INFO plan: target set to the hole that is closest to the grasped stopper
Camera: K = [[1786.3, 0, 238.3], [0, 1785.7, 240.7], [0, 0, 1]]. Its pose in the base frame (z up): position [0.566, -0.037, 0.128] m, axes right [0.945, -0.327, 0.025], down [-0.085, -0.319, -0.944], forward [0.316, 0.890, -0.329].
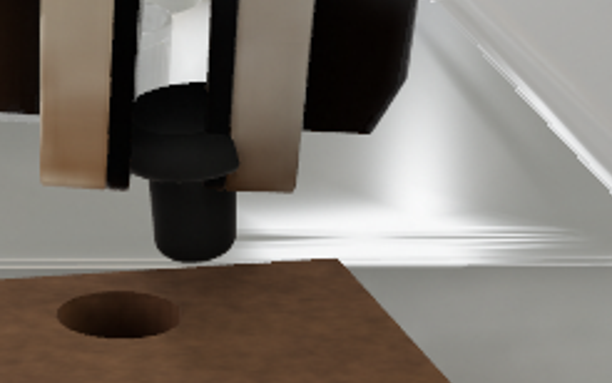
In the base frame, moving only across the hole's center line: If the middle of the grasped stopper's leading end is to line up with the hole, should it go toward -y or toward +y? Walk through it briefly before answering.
Move to the right ≈ -5.3 mm, along [0.96, -0.29, 0.00]
Move away from the viewer ≈ -6.7 mm, along [0.29, 0.96, 0.00]
y: -5.3 × -0.29 + -6.7 × 0.96 = -4.9 mm
So: -y
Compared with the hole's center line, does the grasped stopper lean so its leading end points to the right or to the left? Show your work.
Leading end at (196, 247)
10 mm back along its center line: (188, 123)
If it were straight, that would be at (198, 114)
The difference has a component of 10.7 px to the left
At about 14.24 px/mm, that's 10.7 / 14.24 = 0.8 mm
Its top leans asin(0.8 / 10) = 5° that way, so its leading end points to the right
So: Right
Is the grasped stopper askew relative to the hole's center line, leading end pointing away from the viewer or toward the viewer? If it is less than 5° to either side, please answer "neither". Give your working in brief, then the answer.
If it were straight, the grasped stopper would be seen about 71° from end-on
It's seen about 60° from end-on
Its top leans 71 - 60 = 11° toward the viewer, so its leading end points away from the viewer
So: Away
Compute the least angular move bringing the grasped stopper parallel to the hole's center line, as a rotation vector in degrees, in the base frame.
[-9, 7, 0]
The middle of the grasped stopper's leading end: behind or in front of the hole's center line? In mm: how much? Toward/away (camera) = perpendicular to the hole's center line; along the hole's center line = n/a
6.7 mm behind
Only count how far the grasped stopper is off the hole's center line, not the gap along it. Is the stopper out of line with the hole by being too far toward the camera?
No
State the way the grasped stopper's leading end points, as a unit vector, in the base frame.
[0.12, 0.15, -0.98]
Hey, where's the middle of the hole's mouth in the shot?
(120, 314)
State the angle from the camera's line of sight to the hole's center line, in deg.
68
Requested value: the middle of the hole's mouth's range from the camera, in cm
12.4 cm
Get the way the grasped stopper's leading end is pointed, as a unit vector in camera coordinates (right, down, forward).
[0.04, 0.87, 0.49]
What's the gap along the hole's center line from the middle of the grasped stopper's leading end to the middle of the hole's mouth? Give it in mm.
2.6 mm
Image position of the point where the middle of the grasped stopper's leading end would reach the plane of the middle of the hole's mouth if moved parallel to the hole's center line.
(195, 280)
